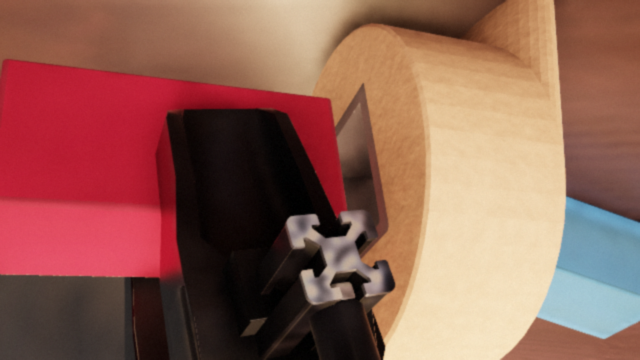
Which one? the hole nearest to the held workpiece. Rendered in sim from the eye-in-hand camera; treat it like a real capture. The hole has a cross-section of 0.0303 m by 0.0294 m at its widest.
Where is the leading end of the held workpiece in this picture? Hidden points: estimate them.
[316, 192]

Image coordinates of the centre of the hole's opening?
[342, 195]

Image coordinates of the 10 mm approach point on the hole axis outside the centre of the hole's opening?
[299, 191]

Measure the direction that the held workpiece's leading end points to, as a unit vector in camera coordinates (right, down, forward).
[0.93, 0.07, 0.36]

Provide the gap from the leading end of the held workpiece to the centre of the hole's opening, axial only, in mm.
8.8 mm

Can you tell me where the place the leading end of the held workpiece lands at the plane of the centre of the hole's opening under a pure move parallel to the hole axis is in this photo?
[355, 196]

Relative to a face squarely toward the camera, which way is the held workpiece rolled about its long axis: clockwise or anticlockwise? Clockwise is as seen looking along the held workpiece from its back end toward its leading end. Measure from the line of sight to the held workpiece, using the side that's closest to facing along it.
anticlockwise

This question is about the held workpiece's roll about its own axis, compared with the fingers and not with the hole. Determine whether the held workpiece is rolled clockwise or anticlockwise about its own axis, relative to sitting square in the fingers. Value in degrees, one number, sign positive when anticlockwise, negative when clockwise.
-1

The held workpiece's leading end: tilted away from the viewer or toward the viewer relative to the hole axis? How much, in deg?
away, 1 degree

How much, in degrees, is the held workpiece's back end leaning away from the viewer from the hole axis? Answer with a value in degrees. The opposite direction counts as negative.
-1

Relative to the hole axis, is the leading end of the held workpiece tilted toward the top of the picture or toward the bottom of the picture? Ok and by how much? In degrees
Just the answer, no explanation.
up, 1 degree

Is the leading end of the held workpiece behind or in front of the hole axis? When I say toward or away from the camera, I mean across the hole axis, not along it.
in front

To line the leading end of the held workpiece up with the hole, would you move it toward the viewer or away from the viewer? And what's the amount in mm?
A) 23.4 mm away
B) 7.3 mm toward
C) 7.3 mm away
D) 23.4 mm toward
C
